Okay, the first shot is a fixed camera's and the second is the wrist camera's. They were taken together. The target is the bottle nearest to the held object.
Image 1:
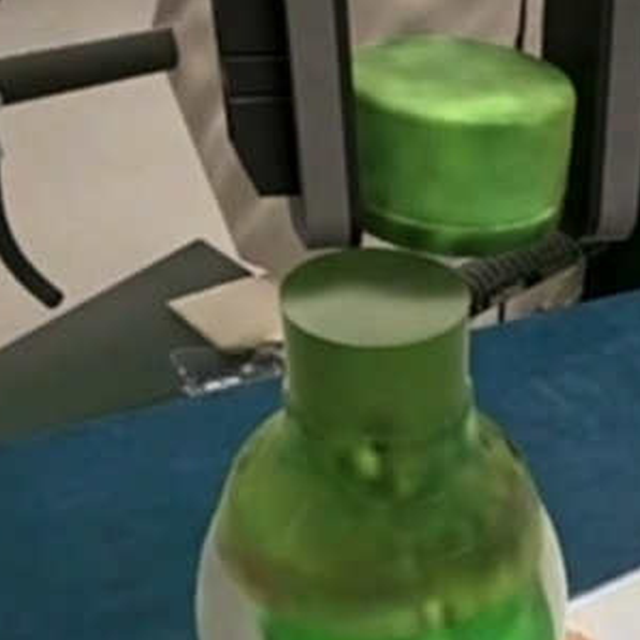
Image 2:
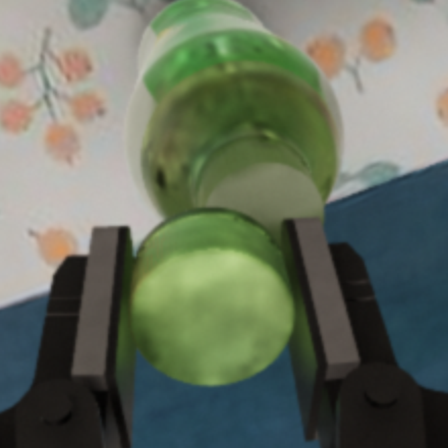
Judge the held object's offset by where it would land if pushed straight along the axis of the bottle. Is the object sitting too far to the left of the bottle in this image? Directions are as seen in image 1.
No
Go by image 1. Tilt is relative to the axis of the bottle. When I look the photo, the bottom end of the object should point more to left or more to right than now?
right
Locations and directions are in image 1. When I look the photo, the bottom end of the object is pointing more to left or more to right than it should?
left
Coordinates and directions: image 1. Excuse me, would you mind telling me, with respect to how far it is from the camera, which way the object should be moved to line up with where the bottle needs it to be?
Nearer the camera
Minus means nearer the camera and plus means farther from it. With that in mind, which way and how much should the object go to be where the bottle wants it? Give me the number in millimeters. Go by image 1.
-10 mm
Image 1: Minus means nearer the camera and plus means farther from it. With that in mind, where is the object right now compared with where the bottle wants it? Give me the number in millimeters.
+10 mm
